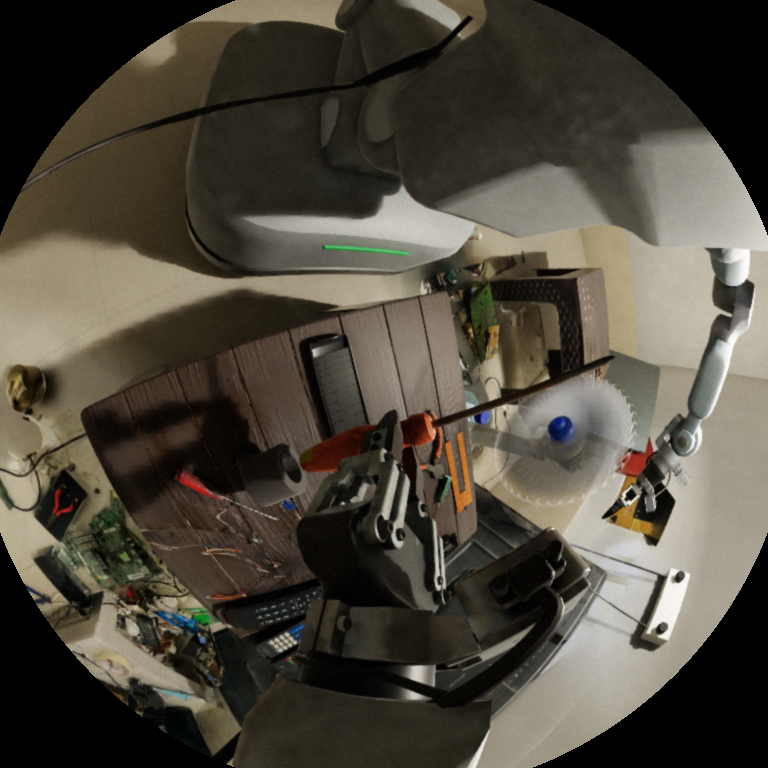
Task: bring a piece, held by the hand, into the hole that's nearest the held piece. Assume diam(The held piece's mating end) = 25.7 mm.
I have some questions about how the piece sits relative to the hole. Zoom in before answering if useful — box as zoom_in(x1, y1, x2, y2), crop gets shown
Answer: zoom_in(240, 390, 370, 520)
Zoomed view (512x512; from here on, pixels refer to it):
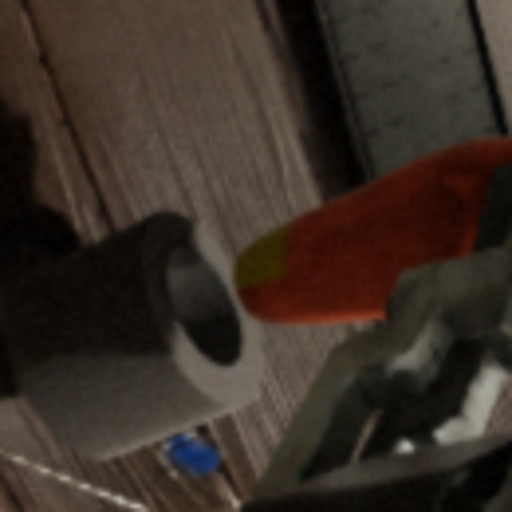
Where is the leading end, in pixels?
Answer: [248, 287]
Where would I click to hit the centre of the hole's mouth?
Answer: [205, 306]
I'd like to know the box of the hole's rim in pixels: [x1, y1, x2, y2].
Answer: [167, 247, 242, 367]
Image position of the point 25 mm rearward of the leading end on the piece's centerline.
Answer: [346, 260]
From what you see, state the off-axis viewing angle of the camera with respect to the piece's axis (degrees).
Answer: 54
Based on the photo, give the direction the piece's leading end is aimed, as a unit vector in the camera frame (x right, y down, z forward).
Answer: [-0.90, 0.34, 0.27]
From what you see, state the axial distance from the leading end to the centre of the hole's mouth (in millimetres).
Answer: 12.1
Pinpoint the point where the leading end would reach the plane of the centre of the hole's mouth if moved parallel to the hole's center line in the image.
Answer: [202, 307]
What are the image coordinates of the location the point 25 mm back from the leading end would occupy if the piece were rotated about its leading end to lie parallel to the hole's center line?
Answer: [350, 241]
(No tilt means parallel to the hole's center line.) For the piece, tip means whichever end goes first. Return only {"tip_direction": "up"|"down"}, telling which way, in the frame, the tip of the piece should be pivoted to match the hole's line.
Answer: {"tip_direction": "down"}
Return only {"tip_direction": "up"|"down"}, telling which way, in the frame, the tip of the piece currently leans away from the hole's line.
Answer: {"tip_direction": "up"}
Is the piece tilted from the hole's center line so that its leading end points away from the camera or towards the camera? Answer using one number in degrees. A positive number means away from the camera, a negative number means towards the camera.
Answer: +12
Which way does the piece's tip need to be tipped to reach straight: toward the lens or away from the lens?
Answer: Toward the lens, by 12°.
